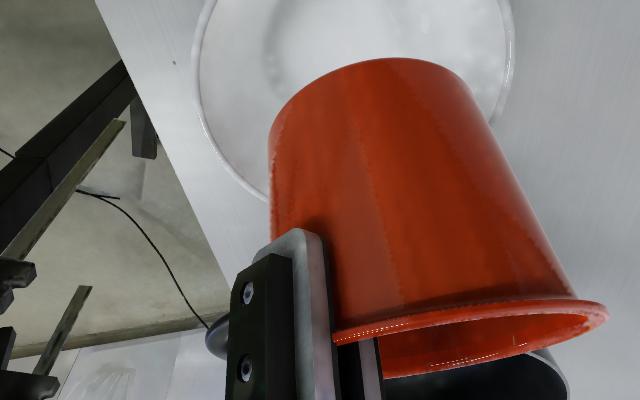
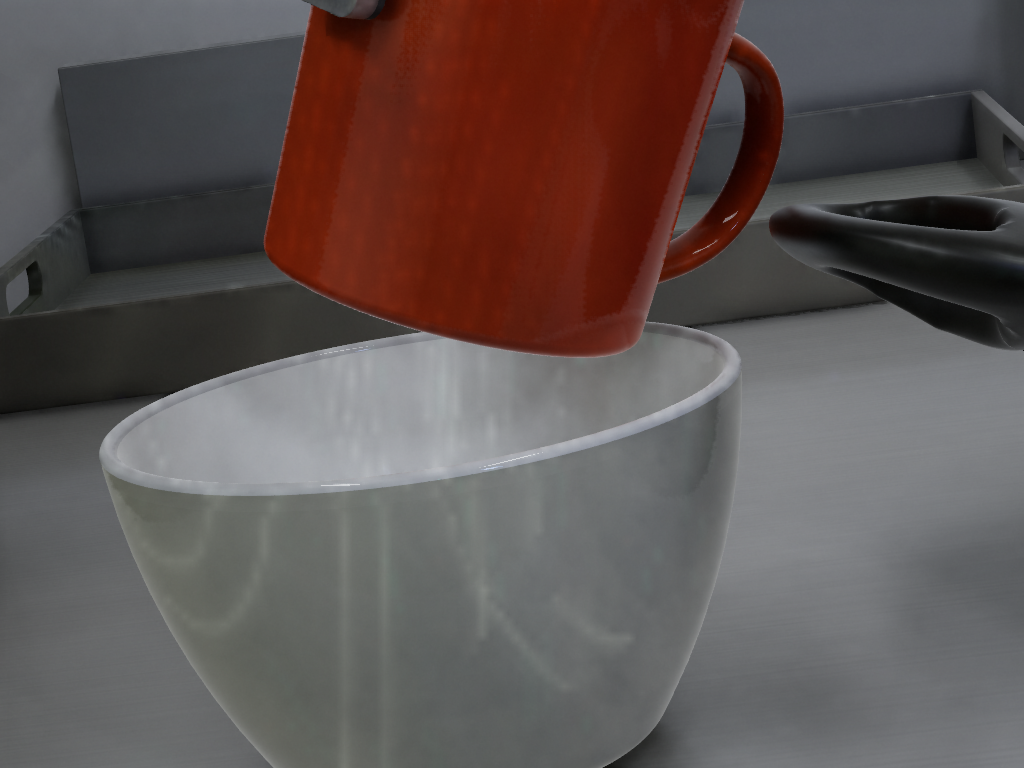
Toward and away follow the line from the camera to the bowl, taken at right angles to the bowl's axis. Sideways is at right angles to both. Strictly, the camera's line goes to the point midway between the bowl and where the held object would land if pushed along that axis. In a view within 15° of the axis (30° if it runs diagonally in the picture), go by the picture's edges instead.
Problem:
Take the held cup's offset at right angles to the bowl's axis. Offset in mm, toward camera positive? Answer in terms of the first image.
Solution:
-9 mm
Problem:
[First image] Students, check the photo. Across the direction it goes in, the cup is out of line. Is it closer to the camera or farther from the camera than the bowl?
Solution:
Farther
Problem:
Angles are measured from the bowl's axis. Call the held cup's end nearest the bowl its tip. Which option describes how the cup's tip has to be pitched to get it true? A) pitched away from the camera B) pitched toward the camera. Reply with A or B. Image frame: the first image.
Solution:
A
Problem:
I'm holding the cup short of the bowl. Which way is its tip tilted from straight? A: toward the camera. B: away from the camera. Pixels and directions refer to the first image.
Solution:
A
